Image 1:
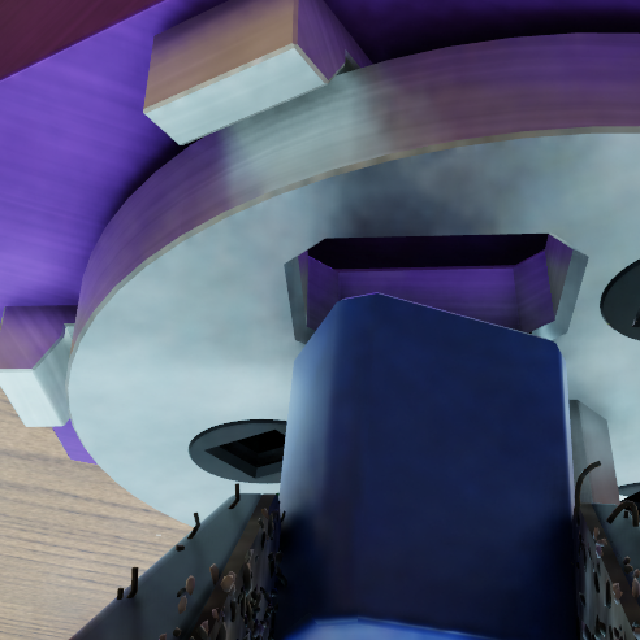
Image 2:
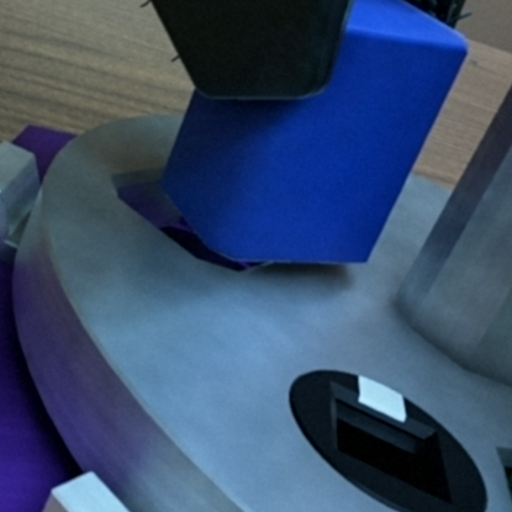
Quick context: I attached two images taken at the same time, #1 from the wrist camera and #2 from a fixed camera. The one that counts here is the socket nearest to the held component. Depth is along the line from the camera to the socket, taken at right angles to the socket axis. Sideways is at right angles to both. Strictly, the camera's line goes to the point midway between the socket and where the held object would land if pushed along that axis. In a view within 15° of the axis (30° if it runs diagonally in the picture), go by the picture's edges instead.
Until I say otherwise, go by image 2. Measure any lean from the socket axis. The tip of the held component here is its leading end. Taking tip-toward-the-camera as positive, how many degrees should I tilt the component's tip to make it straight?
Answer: 3 degrees
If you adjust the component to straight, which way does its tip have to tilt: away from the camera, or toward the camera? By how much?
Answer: Toward the camera, 3 degrees
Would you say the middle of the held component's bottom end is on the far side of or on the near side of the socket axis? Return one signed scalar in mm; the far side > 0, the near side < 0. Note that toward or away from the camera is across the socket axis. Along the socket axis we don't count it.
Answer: -3
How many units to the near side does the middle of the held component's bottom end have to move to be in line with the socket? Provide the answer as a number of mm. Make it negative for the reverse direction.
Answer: -3
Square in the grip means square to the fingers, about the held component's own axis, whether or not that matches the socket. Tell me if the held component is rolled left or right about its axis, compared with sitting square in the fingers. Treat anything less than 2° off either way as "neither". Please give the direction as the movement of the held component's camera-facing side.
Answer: left
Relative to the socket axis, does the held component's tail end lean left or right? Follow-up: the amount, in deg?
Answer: left, 2°
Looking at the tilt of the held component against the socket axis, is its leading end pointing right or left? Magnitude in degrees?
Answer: right, 2°
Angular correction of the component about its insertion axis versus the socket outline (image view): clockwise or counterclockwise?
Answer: counterclockwise
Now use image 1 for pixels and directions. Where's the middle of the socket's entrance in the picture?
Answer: (434, 300)
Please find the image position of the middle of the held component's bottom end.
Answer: (429, 353)
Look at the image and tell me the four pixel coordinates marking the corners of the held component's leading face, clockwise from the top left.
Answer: (348, 278), (580, 341), (494, 415), (286, 365)
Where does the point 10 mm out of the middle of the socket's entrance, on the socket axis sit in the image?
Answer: (439, 386)
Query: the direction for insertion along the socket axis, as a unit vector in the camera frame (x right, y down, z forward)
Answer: [-0.04, -0.82, 0.56]
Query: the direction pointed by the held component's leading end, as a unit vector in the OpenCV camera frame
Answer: [0.04, -0.82, 0.58]
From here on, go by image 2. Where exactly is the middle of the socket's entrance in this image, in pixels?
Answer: (217, 210)
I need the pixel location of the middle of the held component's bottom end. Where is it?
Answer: (261, 222)
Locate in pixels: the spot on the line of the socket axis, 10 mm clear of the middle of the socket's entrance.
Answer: (245, 148)
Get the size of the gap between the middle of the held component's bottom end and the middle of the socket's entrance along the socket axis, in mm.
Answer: 3 mm
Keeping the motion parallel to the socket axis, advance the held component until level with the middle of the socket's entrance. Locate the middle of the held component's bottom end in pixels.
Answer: (253, 238)
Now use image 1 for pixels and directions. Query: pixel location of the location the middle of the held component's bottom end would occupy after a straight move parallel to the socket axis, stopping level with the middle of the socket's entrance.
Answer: (427, 333)
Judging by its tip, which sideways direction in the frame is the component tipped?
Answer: Right
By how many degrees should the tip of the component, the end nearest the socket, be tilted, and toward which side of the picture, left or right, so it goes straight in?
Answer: 4° to the left
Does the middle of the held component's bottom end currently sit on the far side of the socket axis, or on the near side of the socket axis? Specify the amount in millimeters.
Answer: far side, 7 mm
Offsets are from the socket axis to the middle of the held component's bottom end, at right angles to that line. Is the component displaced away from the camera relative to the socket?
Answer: Yes
